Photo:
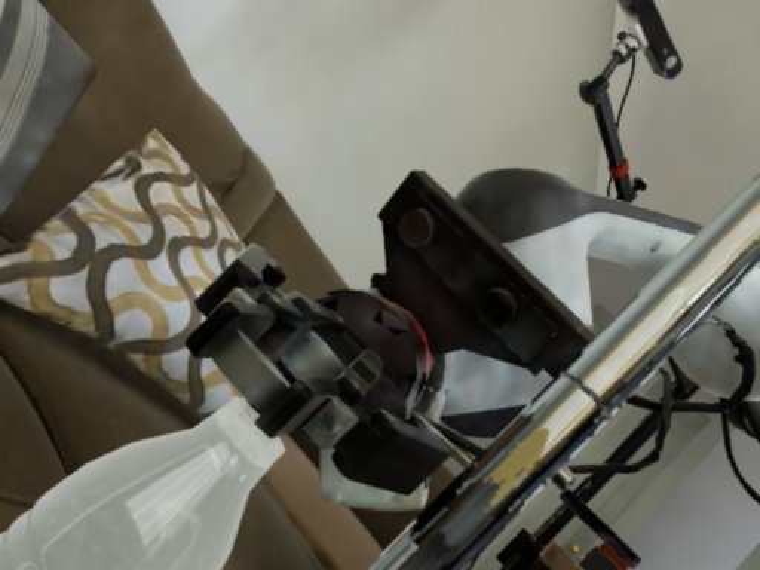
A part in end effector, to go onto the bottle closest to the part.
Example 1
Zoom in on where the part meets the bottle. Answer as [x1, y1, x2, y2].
[170, 290, 350, 470]
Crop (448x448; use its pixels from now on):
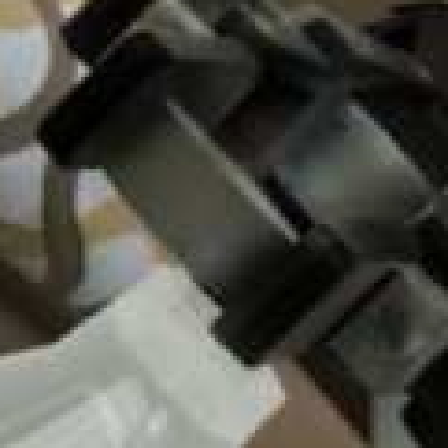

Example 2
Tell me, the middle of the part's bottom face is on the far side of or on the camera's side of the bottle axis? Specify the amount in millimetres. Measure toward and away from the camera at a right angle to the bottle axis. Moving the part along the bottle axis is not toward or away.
Can't tell exactly from this view: somewhere between 2.0 mm to the camera's side and 13.0 mm to the far side. I'd look again from closer, or from another side.

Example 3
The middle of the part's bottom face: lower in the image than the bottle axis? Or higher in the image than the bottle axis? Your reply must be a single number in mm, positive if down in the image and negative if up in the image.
-14.7

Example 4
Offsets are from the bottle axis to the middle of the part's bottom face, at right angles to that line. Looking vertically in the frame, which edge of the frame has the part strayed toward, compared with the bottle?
The top edge

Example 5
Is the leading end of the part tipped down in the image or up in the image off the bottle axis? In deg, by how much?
Up, 0.4°

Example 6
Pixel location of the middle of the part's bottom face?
(170, 233)

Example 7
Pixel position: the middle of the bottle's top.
(224, 330)

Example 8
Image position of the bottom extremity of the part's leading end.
(242, 312)

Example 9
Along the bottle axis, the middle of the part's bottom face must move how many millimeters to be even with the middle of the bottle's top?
2.8 mm

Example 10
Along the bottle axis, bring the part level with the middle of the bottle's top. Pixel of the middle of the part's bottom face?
(154, 247)
